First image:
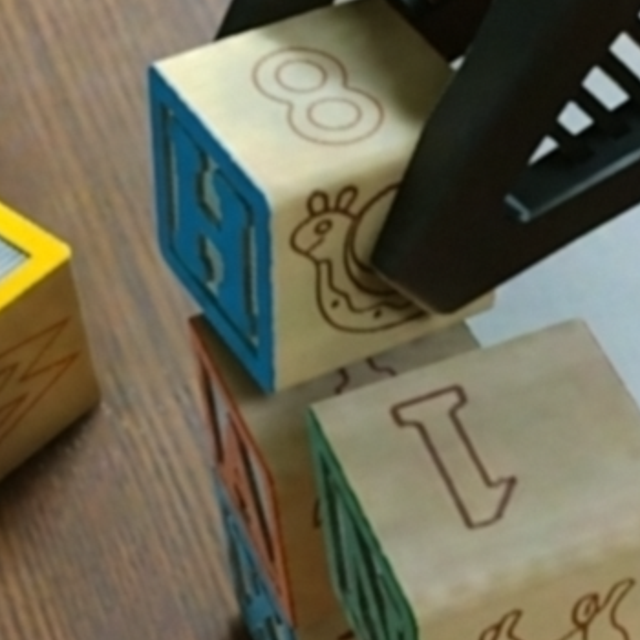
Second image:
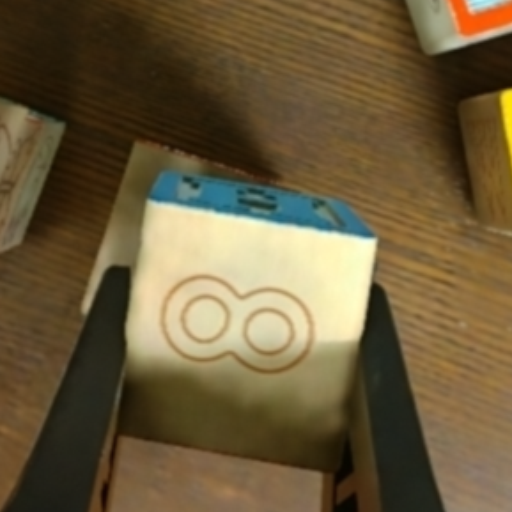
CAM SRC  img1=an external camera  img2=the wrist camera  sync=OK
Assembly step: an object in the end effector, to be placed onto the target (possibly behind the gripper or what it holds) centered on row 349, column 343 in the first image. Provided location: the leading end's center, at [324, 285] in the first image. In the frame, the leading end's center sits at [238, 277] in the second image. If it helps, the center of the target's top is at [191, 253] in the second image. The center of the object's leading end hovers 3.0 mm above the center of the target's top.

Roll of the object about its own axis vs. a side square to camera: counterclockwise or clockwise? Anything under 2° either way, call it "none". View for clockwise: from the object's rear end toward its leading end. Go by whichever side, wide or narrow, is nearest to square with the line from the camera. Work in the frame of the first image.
counterclockwise
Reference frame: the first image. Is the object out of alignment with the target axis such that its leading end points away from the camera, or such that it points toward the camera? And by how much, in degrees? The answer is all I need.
toward, 3°
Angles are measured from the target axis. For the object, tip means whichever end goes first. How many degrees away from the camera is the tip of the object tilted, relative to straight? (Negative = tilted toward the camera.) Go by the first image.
-3°
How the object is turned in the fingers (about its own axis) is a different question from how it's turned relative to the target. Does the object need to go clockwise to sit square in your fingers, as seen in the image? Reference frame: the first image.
No
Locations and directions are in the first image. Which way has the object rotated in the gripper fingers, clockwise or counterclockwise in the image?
Clockwise
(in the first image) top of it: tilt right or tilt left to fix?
left
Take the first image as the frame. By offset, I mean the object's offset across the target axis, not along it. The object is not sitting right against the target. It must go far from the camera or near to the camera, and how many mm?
Near to the camera, by 8.1 mm.
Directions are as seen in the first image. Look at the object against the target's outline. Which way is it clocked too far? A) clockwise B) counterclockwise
B
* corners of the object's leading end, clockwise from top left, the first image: [157, 255], [370, 179], [494, 315], [272, 401]
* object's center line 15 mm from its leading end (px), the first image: [323, 187]
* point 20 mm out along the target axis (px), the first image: [327, 226]
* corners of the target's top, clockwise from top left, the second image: [136, 137], [303, 191], [249, 373], [78, 316]
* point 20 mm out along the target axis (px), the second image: [188, 269]
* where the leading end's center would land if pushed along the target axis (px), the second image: [237, 275]
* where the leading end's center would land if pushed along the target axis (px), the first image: [326, 303]
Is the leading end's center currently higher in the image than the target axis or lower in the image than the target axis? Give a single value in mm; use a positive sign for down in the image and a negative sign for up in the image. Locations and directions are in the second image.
3.5
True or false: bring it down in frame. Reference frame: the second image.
False
